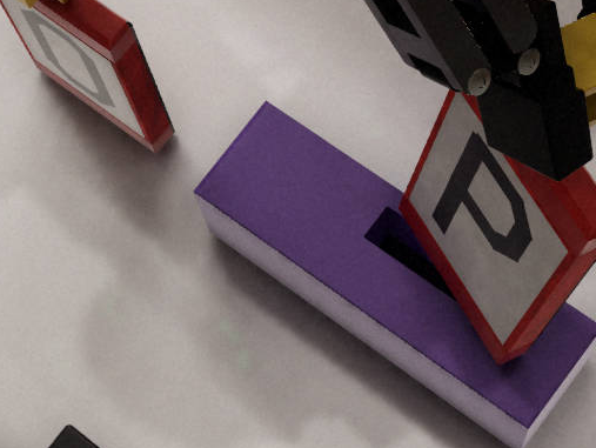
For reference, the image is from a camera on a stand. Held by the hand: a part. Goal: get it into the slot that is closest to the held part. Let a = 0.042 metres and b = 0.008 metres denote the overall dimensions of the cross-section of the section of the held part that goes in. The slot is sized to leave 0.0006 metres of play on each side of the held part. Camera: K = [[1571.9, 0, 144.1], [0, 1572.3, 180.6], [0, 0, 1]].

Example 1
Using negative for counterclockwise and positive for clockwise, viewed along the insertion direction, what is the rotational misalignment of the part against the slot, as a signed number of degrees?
+24°
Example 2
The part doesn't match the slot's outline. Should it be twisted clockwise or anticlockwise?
anticlockwise
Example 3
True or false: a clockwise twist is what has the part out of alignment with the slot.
True
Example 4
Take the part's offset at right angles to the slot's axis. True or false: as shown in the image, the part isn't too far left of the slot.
True
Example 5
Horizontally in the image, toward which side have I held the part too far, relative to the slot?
The right.
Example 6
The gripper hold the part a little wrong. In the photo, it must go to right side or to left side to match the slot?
Left side
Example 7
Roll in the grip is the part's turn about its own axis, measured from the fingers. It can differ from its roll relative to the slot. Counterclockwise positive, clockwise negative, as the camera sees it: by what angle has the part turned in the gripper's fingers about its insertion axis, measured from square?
-8°
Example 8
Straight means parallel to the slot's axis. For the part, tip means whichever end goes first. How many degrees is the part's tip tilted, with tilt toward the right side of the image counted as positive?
-10°
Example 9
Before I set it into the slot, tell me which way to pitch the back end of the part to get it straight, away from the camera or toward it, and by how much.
Toward the camera by 9°
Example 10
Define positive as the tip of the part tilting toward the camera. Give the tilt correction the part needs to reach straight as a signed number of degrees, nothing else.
-9
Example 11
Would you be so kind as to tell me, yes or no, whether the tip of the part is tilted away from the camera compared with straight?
No
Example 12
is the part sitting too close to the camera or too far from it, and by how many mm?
too close to the camera, 1.6 mm
